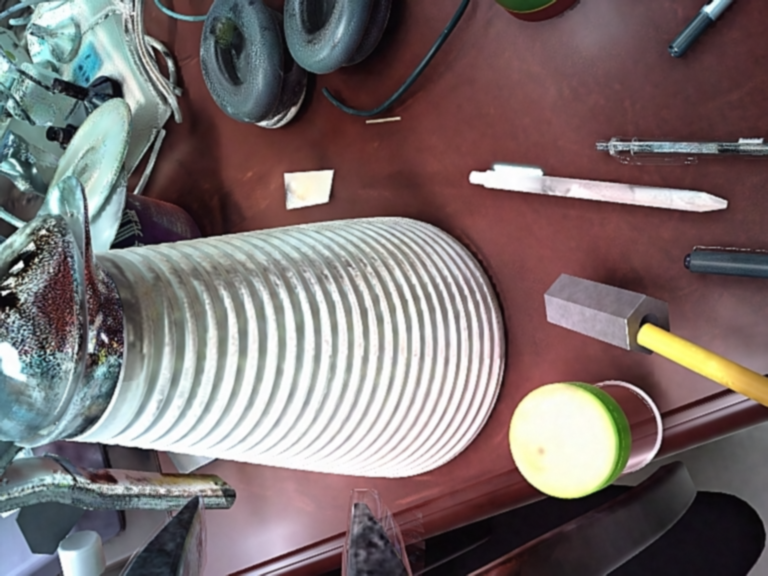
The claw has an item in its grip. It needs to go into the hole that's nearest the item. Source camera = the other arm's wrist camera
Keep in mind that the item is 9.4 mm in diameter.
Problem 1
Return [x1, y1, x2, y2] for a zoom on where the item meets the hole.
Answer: [580, 260, 730, 410]
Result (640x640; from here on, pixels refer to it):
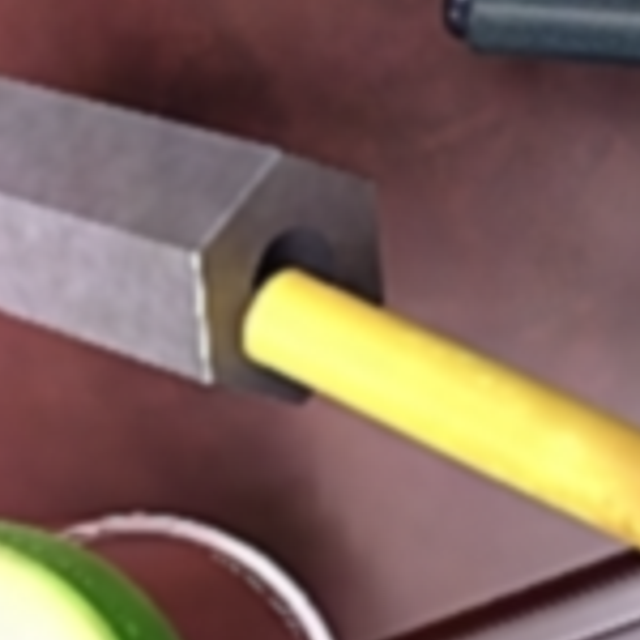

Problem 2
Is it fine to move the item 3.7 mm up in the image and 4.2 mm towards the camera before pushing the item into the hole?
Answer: No. That move goes the wrong way. Tilt the item's back end 7 deg up in the image and 12 deg towards the camera, pivoting on its leading end. Shift the item 3.7 mm up in the image and 4.2 mm away from the camera. Then push it straight in.

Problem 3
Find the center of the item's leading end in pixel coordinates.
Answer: [275, 314]

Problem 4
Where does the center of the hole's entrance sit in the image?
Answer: [293, 280]

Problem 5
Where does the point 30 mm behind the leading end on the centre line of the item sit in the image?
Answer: [558, 449]

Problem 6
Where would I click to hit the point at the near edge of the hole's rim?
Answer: [255, 268]

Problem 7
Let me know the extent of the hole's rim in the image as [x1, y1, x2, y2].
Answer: [252, 225, 334, 334]

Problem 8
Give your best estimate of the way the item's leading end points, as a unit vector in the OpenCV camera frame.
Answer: [-0.57, -0.35, 0.74]

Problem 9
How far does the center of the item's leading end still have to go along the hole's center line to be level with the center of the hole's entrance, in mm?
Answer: 2.9 mm

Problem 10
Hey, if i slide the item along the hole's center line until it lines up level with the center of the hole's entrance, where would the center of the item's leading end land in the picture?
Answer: [252, 307]

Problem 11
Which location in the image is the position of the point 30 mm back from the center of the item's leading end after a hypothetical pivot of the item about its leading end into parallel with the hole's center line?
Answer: [537, 398]
